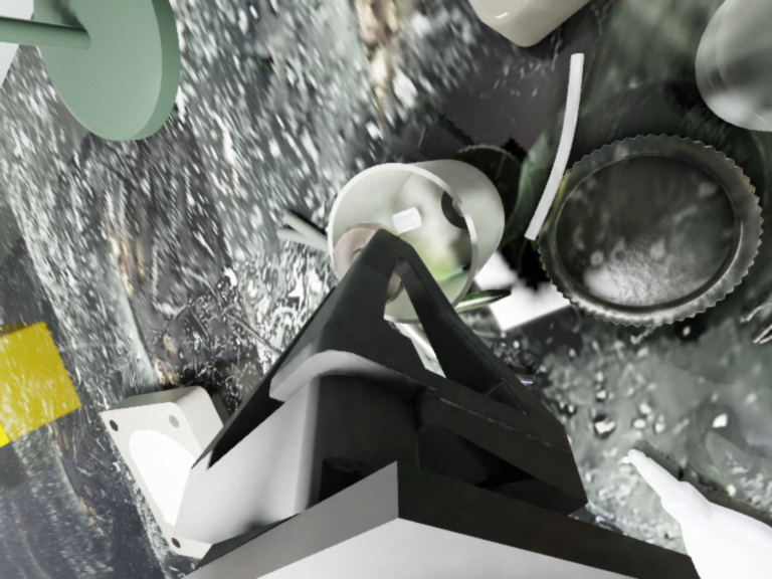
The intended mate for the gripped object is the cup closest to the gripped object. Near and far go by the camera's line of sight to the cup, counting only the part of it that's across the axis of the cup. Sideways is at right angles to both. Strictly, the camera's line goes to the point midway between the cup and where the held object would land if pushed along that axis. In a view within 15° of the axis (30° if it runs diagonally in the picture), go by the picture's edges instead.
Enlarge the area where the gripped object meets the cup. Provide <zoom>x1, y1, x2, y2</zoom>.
<zoom>210, 120, 520, 430</zoom>
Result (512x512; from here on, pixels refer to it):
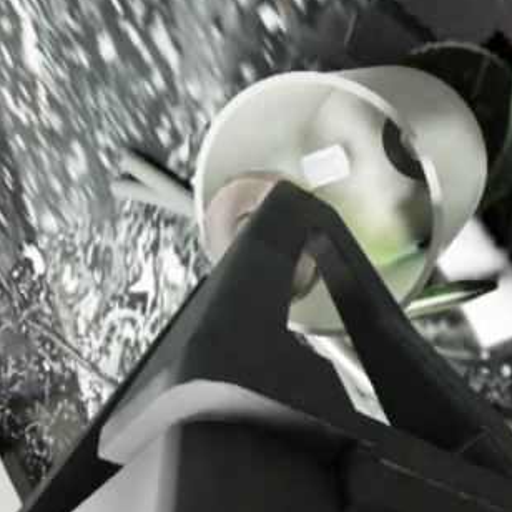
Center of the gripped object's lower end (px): (270, 236)
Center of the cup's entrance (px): (309, 212)
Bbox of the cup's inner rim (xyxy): [202, 81, 433, 328]
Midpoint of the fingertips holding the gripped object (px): (264, 246)
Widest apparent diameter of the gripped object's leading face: 140 px
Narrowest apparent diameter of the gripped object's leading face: 116 px
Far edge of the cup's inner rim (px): (221, 263)
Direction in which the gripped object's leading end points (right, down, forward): [0.47, -0.31, 0.83]
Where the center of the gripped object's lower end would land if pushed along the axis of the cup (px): (281, 229)

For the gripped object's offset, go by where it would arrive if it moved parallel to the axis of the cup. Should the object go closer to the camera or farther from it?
Closer
